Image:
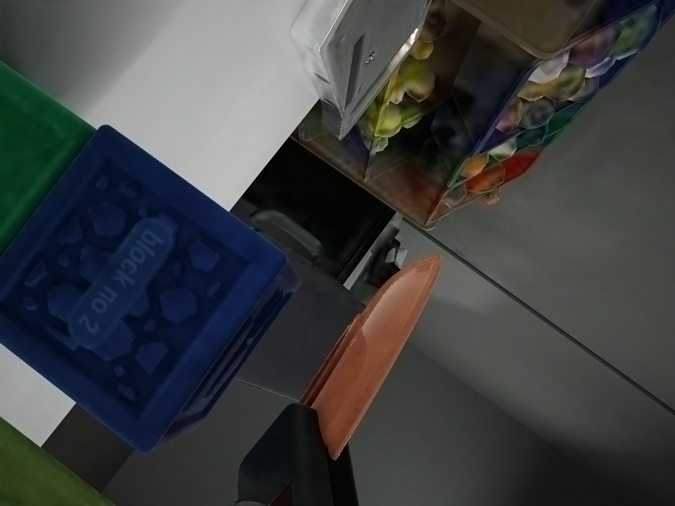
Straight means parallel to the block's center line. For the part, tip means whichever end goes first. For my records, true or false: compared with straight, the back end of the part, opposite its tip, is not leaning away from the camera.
False
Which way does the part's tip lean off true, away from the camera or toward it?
Toward
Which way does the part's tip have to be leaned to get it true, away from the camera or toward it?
Away
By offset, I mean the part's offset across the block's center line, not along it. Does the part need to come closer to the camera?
No.
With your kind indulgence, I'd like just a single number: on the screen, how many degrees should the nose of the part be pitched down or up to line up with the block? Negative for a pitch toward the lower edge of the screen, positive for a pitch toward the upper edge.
+3°
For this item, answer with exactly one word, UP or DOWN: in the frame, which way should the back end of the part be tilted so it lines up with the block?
DOWN
